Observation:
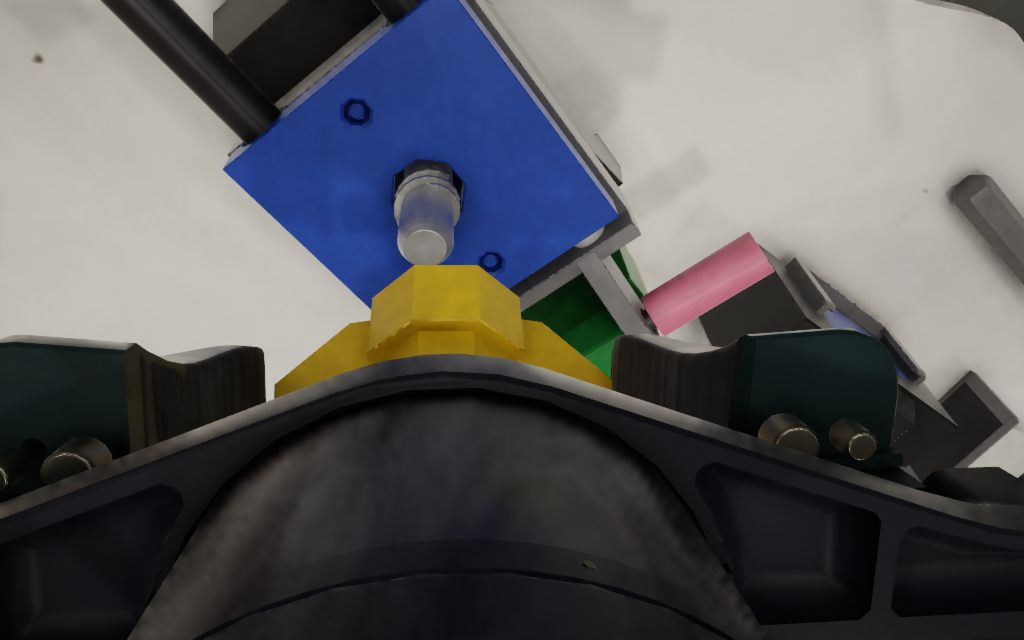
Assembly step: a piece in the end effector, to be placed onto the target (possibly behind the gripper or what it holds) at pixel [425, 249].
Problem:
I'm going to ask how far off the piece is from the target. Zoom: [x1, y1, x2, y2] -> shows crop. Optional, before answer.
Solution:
[310, 130, 580, 400]
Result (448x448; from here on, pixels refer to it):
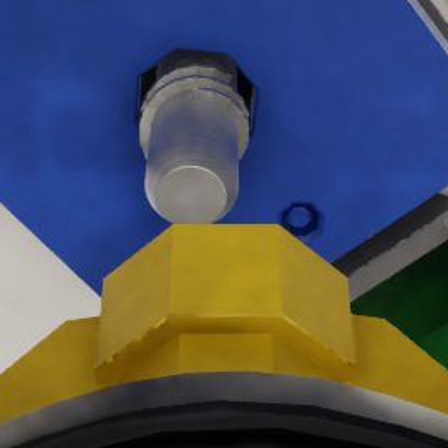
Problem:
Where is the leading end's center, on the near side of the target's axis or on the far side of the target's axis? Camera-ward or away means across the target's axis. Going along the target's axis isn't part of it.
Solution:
Near side
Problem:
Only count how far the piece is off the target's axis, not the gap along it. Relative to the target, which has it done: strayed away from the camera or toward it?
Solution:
toward
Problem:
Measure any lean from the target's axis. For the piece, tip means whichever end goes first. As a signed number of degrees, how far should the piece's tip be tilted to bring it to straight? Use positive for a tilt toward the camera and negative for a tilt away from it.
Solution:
-10°
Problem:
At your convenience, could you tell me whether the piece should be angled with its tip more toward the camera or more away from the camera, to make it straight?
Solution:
Away
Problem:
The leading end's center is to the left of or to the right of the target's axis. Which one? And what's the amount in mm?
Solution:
Right, 5.8 mm
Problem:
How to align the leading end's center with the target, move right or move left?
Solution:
Left
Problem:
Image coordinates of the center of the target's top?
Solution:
x=191, y=198
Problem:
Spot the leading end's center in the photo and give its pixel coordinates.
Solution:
x=226, y=310
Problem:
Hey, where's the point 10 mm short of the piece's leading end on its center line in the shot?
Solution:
x=226, y=361
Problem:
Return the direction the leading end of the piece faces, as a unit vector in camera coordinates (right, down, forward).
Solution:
[-0.06, -0.71, 0.71]
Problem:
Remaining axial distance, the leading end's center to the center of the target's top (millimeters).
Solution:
37.0 mm
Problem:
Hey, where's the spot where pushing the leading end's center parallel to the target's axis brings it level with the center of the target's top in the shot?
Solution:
x=226, y=185
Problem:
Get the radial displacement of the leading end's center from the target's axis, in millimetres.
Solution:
6.4 mm
